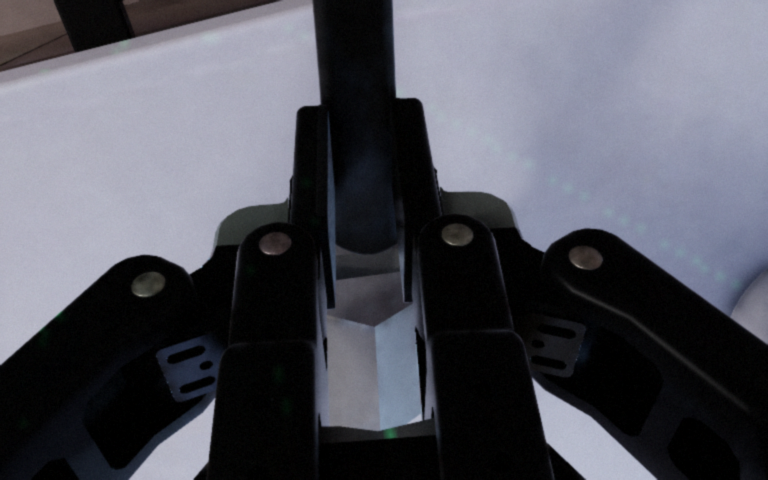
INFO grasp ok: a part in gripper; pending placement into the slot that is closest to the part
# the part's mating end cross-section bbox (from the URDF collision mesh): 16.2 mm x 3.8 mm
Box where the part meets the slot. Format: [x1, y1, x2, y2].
[220, 20, 510, 310]
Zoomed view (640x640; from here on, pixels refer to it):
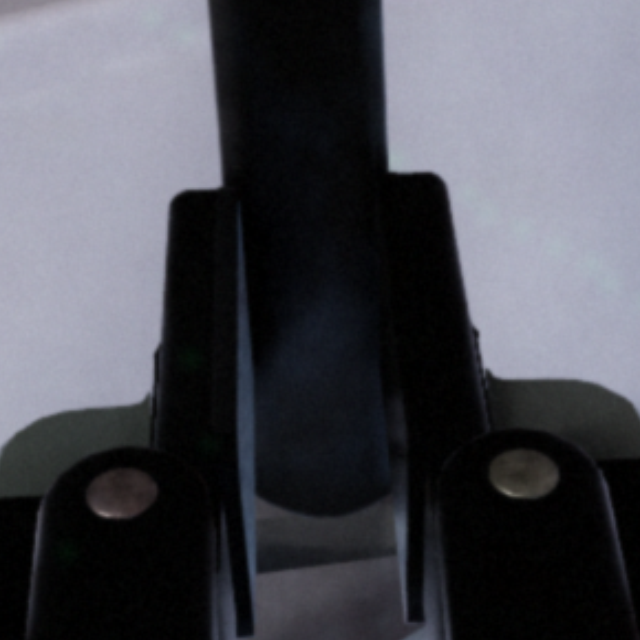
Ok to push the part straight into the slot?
Not yet. Roll the part 11 degrees counterclockwise, as seen from its tail end. Then guide it straight in.
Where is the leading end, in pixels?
(324, 512)
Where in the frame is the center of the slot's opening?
(311, 539)
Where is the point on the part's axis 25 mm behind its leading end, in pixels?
(313, 316)
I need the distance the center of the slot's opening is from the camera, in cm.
16.3 cm
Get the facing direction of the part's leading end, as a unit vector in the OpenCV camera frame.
[0.02, 0.78, 0.63]
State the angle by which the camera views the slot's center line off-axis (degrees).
49
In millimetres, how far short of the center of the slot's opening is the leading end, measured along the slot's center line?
2.2 mm
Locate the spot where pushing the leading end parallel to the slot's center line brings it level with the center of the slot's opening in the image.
(325, 528)
